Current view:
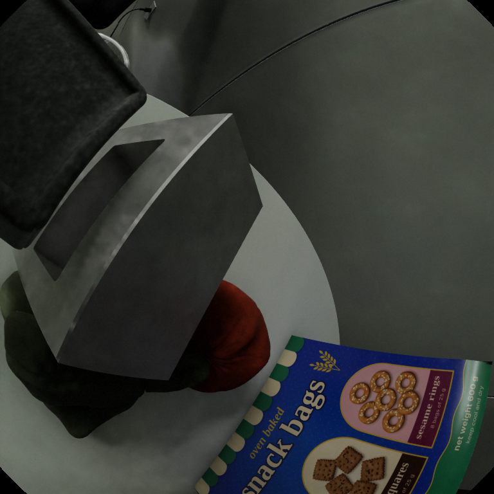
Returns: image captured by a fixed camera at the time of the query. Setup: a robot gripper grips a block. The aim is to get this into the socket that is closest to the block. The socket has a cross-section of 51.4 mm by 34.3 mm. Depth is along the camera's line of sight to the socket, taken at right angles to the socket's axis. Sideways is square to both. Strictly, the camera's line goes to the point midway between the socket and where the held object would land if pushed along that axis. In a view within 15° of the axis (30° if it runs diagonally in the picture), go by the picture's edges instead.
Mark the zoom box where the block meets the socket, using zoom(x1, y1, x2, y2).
zoom(0, 10, 300, 310)
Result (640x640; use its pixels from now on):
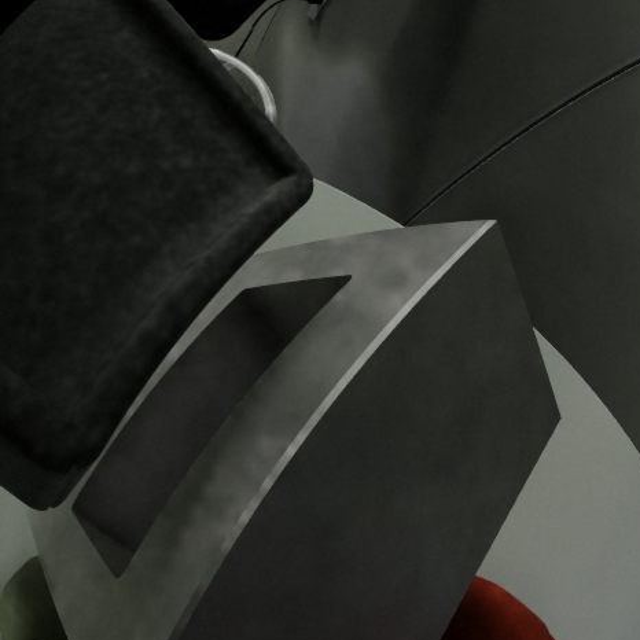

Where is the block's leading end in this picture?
(169, 344)

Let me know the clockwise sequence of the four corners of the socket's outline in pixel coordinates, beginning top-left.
(244, 287), (355, 274), (117, 585), (70, 507)

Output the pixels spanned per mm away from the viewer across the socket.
2.1

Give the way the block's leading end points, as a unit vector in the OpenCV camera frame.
[0.47, 0.52, 0.72]

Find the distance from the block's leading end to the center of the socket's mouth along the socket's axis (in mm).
10.0

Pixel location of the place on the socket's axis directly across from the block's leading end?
(144, 350)

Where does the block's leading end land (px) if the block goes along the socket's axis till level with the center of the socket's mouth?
(215, 396)

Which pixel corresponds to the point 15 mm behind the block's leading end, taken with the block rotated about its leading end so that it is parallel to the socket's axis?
(98, 258)

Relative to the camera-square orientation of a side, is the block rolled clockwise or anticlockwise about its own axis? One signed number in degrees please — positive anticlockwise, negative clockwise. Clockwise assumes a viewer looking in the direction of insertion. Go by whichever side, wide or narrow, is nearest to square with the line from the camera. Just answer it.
28

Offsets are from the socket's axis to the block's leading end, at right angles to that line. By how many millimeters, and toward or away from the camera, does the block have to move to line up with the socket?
9.2 mm away from the camera.

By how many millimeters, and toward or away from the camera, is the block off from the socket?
9.2 mm toward the camera.

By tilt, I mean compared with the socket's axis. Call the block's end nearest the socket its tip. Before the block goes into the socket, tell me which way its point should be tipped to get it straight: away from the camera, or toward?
Away

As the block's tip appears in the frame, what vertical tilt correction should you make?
Tip tilted down

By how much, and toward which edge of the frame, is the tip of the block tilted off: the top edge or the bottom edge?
6° toward the top edge

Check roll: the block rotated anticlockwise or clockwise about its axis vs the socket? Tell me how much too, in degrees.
16° anticlockwise

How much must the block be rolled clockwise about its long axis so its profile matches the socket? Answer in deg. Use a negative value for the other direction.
16
